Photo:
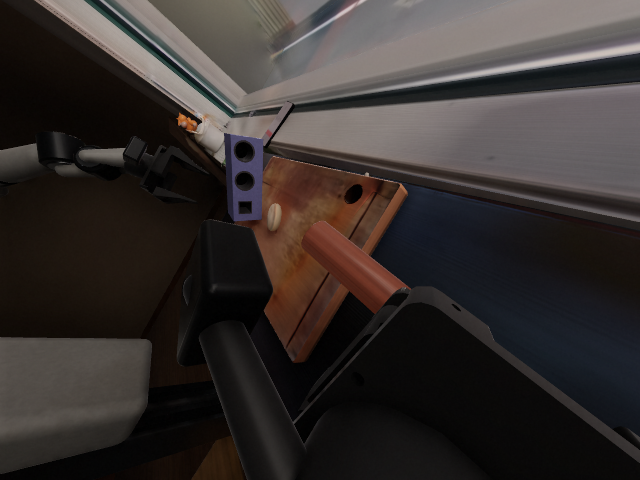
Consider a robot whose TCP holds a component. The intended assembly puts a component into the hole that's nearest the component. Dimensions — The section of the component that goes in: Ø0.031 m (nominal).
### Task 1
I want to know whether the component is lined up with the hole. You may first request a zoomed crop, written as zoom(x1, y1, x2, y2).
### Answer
zoom(140, 30, 420, 310)
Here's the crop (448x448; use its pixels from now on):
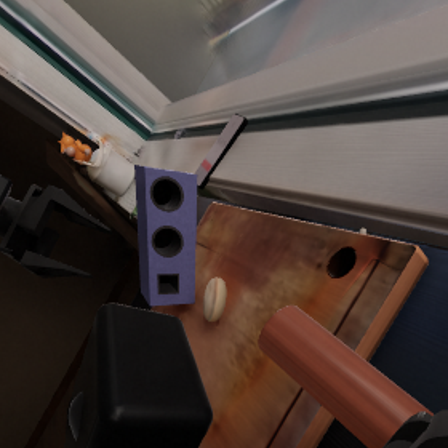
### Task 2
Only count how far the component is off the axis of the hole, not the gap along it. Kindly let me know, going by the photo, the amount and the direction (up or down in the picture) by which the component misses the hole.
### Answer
Up, 14 mm
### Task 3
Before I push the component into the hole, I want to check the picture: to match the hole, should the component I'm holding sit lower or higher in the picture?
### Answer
lower
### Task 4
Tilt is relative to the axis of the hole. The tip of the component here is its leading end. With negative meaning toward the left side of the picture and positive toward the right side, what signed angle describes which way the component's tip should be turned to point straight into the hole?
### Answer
+15°
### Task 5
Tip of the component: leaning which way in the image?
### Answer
Left
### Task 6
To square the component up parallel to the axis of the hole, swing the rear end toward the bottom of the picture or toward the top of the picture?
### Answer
up
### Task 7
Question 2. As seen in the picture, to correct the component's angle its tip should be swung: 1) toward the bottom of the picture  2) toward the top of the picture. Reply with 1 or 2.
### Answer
1
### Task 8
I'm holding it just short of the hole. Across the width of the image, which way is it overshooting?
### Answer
To the left.
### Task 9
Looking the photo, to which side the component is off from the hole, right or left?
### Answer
Left
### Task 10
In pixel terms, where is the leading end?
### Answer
[277, 327]
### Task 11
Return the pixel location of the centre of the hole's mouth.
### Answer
[167, 241]
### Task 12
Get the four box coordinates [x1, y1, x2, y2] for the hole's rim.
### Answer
[154, 228, 181, 255]
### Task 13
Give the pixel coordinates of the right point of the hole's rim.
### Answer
[181, 240]
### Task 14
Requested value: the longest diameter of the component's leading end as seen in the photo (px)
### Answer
56
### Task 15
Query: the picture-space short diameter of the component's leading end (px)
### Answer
23
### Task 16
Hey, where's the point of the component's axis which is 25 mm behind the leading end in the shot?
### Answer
[310, 355]
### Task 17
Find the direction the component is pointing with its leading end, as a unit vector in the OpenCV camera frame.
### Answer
[-0.71, -0.60, 0.38]
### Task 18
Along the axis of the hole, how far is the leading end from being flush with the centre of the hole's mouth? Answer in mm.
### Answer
Unclear at this size: roughly 255 to 300 mm. A closer look would help.
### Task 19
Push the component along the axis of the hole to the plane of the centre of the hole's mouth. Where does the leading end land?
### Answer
[155, 231]
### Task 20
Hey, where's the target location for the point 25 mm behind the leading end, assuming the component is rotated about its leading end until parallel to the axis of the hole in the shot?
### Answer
[303, 347]
